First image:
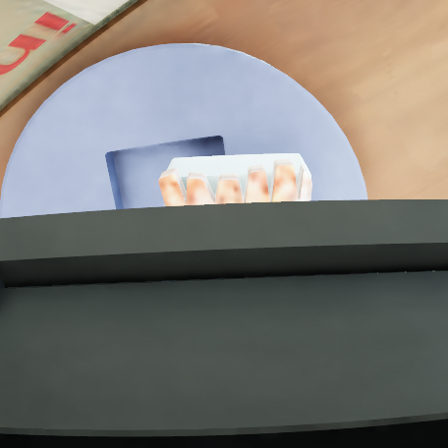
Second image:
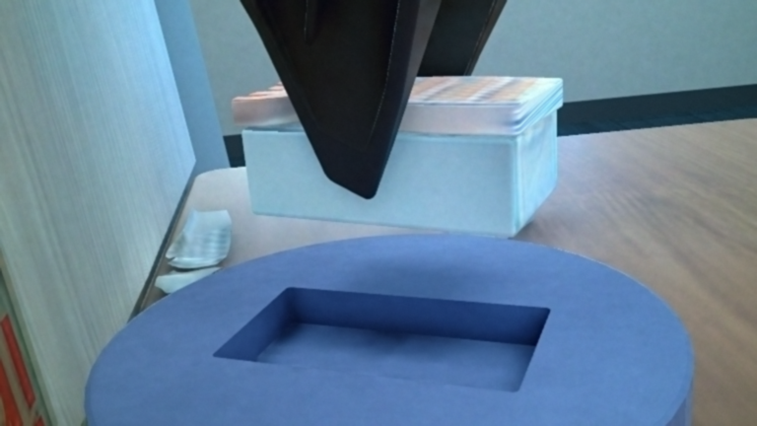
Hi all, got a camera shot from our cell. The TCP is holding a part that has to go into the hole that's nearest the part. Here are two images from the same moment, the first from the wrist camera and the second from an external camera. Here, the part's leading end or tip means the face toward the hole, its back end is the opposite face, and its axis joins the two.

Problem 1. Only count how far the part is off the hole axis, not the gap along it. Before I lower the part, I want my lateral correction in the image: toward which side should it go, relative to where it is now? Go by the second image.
The left.
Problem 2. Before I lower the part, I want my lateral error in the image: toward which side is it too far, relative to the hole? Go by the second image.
The right.
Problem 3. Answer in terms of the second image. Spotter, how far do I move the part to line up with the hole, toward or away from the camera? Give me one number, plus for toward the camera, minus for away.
+19.8 mm
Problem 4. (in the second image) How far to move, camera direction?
19.8 mm toward the camera.
